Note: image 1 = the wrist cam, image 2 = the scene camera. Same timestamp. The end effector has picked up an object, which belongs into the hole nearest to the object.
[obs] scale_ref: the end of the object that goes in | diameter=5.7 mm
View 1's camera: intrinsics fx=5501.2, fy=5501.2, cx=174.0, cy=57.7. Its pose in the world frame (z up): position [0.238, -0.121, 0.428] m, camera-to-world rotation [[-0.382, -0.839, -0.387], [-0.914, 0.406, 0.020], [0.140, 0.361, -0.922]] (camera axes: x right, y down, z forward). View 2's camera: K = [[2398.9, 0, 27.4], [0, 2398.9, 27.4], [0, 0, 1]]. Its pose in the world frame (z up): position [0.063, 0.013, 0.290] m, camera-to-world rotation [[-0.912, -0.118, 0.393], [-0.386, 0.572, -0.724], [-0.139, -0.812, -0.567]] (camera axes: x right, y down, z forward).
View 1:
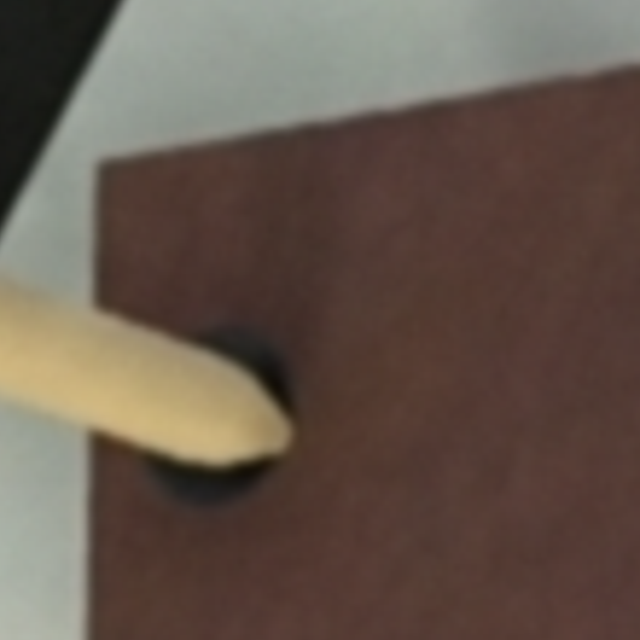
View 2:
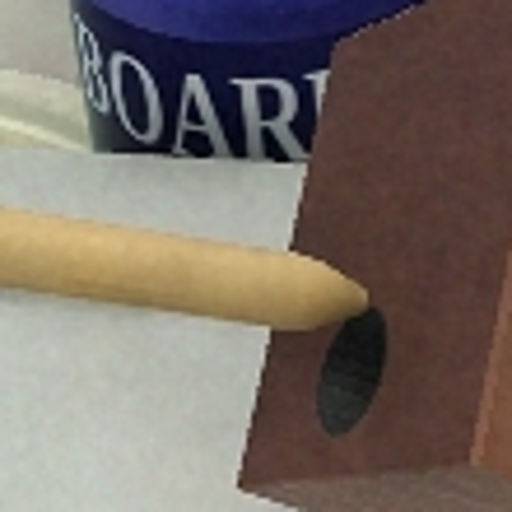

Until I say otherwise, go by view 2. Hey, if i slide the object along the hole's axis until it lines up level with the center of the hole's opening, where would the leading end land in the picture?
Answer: [377, 307]
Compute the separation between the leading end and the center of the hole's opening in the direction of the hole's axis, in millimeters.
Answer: 1.4
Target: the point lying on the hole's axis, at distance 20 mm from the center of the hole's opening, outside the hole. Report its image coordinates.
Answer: [110, 287]
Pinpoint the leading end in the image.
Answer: [361, 301]
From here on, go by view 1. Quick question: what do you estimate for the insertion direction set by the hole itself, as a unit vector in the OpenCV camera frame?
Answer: [0.53, 0.29, 0.80]
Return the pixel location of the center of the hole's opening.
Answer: [216, 416]
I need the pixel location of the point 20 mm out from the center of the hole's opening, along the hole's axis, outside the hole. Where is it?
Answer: [6, 323]
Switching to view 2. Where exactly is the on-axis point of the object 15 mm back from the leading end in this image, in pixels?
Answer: [174, 272]
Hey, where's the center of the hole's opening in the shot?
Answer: [352, 370]
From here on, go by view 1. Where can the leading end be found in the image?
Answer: [277, 435]
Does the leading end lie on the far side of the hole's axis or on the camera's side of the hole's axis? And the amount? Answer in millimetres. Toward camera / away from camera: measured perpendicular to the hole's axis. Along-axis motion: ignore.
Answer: 5.0 mm to the camera's side
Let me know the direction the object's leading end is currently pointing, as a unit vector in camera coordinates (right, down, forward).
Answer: [0.67, 0.28, 0.69]
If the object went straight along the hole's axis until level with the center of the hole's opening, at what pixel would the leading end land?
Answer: [290, 441]
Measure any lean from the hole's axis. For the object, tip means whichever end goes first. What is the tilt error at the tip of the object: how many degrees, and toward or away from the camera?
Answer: 9° toward the camera
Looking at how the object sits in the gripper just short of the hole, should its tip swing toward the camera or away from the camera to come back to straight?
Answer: Its tip should swing 9° away from the camera.
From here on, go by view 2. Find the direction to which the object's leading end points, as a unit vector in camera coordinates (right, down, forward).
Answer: [0.94, 0.17, 0.30]
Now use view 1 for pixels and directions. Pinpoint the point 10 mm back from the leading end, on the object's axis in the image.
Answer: [149, 389]
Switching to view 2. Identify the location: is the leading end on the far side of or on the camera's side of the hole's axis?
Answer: Camera's side
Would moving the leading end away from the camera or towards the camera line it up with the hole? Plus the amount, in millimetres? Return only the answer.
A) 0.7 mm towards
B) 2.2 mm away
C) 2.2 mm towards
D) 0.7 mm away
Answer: D
